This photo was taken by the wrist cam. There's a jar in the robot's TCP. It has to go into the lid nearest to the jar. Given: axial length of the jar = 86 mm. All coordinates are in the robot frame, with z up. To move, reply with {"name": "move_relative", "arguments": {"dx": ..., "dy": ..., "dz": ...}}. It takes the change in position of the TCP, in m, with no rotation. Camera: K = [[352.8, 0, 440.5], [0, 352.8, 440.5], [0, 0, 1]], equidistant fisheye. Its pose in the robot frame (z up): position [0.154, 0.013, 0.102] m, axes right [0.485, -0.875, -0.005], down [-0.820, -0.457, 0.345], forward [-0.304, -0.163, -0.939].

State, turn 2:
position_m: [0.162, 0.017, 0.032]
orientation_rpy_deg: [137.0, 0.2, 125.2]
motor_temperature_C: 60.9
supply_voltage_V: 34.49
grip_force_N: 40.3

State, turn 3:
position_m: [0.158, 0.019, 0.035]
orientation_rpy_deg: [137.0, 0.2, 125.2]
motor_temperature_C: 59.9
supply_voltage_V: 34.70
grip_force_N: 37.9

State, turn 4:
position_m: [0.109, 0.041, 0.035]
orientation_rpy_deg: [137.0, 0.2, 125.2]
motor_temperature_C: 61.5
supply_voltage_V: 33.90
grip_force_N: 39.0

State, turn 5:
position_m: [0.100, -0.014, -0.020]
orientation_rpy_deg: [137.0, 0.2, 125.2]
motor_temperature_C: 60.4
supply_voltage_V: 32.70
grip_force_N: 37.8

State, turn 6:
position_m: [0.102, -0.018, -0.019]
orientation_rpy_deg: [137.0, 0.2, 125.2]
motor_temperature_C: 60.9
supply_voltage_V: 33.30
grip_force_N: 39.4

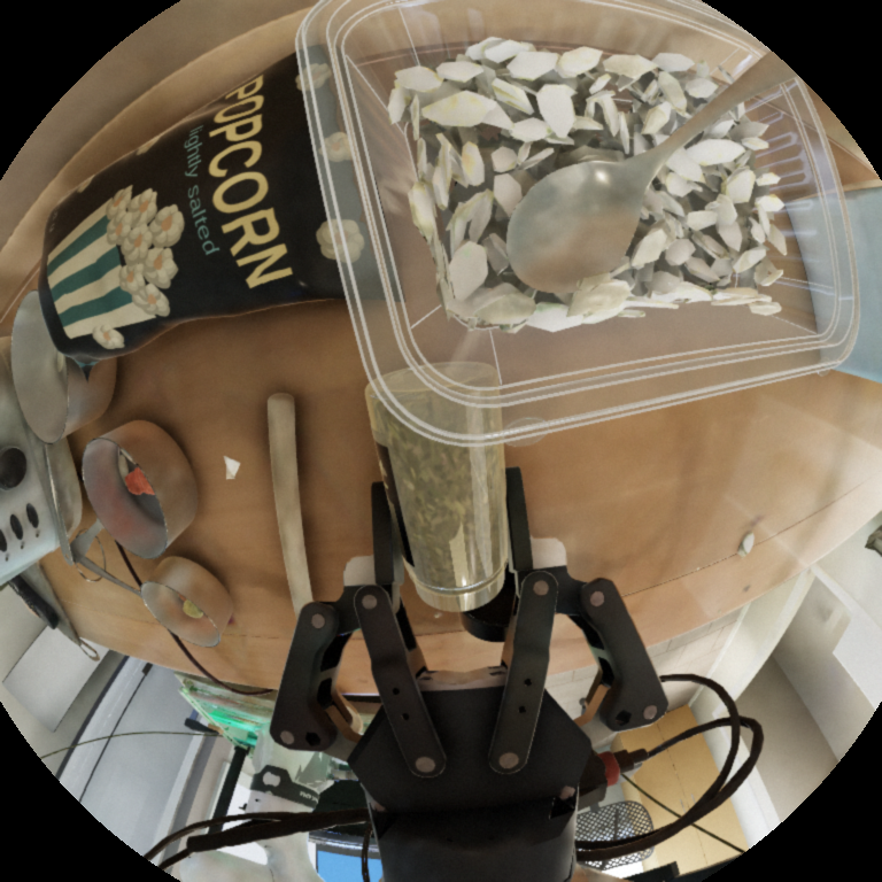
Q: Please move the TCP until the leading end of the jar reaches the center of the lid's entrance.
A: {"name": "move_relative", "arguments": {"dx": -0.002, "dy": -0.025, "dz": -0.005}}

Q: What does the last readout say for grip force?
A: 39.4 N

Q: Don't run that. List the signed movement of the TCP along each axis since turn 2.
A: [-0.060, -0.035, -0.051]

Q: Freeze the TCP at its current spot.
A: {"name": "move_relative", "arguments": {"dx": 0.000, "dy": 0.000, "dz": 0.000}}
